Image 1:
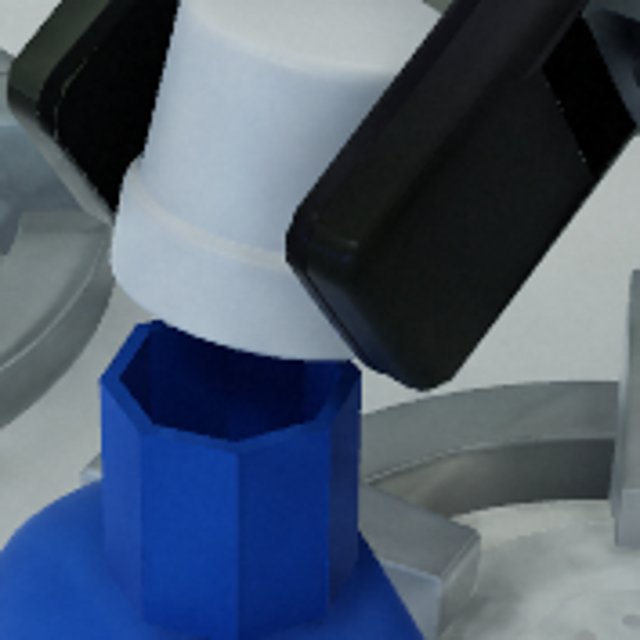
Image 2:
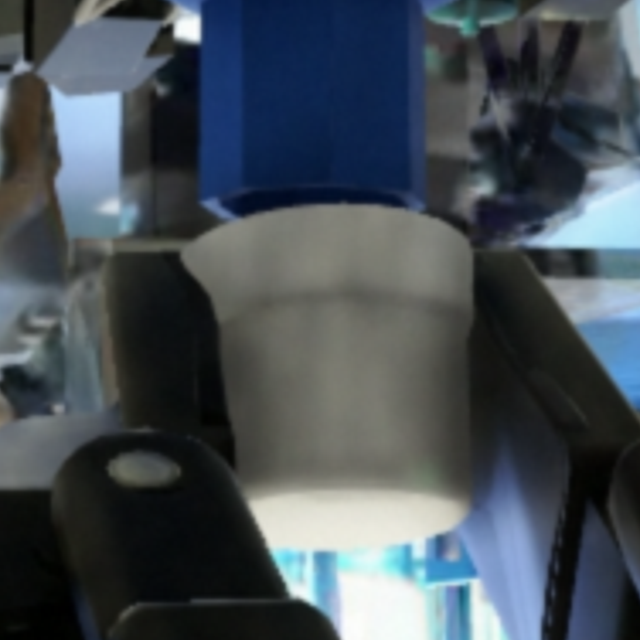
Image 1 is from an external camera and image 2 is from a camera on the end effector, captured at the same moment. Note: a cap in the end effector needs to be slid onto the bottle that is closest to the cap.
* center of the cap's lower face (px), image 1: (272, 286)
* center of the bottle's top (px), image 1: (231, 375)
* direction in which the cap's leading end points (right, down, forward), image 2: [0.01, -0.91, 0.40]
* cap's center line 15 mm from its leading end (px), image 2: (332, 428)
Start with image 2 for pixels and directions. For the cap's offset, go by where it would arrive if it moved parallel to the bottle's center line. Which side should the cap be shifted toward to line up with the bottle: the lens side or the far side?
the far side
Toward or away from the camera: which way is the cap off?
Toward the camera
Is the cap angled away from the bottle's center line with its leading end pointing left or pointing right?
left
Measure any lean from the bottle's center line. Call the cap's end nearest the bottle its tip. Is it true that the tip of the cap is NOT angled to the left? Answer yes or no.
no
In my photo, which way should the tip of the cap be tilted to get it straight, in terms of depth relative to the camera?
Toward the camera
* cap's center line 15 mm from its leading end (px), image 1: (305, 110)
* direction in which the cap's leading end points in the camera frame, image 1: [-0.18, 0.89, 0.42]
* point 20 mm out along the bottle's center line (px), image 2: (314, 430)
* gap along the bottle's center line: 5.9 mm
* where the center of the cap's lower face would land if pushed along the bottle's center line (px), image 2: (321, 195)
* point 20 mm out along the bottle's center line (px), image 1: (230, 157)
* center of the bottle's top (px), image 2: (313, 205)
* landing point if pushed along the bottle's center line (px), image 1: (271, 348)
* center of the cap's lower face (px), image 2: (321, 262)
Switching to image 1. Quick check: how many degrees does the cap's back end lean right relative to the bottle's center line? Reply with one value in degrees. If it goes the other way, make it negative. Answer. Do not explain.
10
